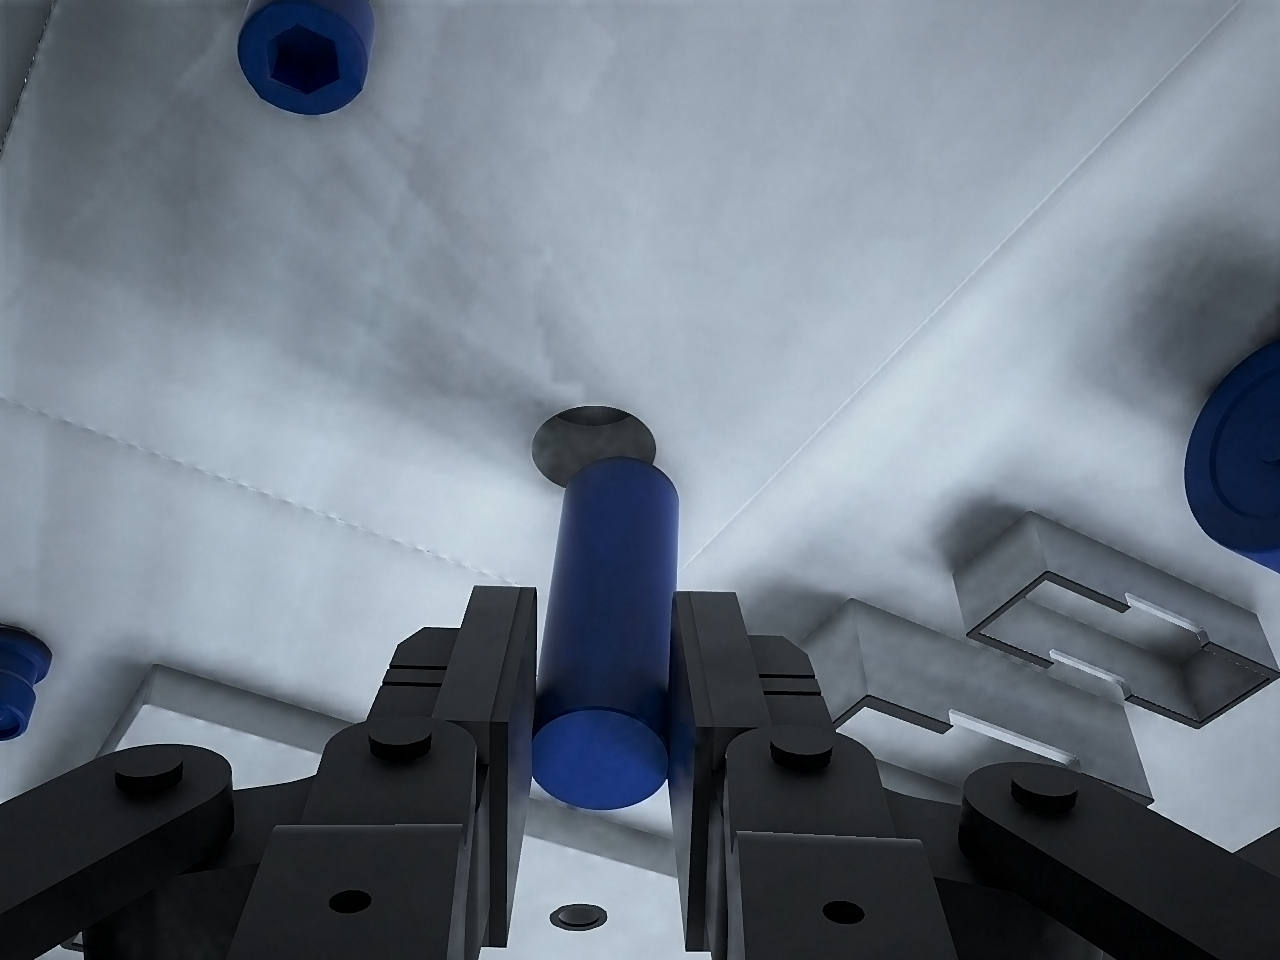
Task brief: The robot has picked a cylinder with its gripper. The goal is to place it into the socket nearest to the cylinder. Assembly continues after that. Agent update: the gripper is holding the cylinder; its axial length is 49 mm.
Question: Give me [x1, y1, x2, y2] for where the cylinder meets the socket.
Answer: [190, 240, 910, 960]
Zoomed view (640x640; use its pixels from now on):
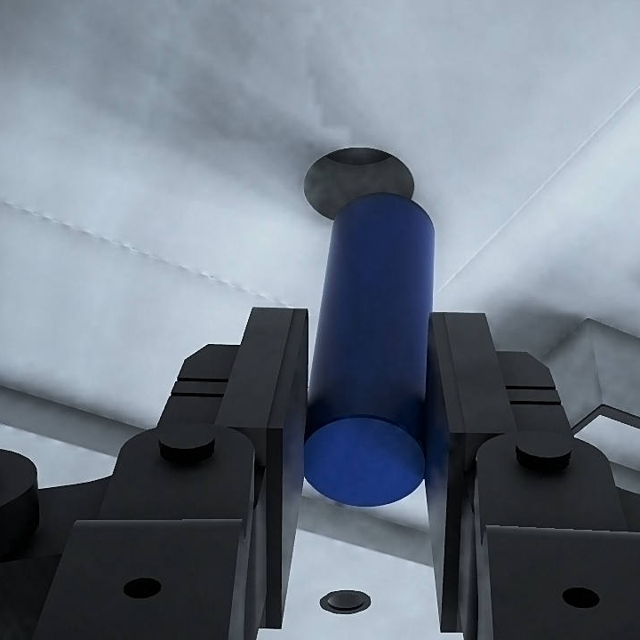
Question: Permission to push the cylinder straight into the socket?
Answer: No. Swing the cylinder's back end 4° right and 12° to the far side, pivoting on its leading end. Shift the cylinder 3.6 mm left and 5.2 mm to the near side. Then push it straight in.
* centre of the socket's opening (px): [358, 187]
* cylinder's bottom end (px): [383, 233]
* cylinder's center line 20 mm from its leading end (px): [376, 314]
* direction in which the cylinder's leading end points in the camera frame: [0.04, -0.57, 0.82]
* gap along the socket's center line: 4.9 mm
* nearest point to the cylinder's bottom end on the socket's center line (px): [359, 210]
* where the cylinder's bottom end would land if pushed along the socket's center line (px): [382, 210]
